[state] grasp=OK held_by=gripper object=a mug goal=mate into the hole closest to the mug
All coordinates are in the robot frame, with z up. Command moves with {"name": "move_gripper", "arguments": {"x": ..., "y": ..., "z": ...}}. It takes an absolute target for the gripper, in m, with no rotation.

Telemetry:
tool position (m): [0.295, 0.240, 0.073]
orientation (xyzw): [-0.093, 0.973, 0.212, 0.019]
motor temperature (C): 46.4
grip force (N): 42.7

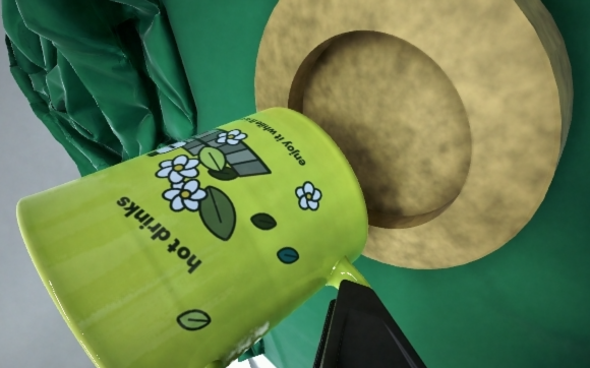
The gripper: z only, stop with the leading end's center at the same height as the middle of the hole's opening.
{"name": "move_gripper", "arguments": {"x": 0.295, "y": 0.240, "z": 0.056}}
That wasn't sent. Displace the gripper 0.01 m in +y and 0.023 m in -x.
{"name": "move_gripper", "arguments": {"x": 0.272, "y": 0.250, "z": 0.073}}
